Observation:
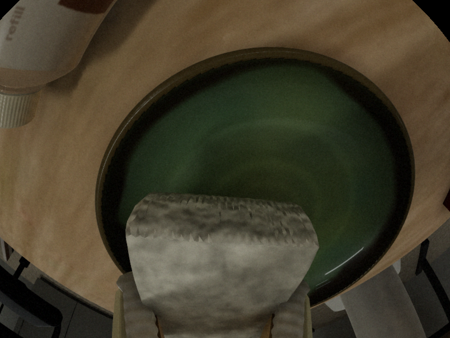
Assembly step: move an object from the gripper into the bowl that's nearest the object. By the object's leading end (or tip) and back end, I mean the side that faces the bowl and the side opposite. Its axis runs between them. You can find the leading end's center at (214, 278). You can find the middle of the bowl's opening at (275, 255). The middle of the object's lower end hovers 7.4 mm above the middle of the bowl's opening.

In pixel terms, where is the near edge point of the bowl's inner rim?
(268, 56)
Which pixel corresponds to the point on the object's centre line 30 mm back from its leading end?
(214, 325)
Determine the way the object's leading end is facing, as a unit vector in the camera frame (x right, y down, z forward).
[-0.01, -0.53, 0.85]
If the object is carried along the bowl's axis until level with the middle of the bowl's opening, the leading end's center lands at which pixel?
(214, 268)
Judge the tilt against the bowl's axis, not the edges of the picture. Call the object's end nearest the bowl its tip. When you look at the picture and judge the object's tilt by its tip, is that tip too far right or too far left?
The tip is too far left.
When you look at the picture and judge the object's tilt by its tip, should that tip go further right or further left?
The tip should go further right.
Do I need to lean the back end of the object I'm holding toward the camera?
No.
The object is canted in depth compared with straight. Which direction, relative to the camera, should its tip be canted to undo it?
Toward the camera
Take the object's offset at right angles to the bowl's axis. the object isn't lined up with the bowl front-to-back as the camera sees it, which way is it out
back, away from the camera
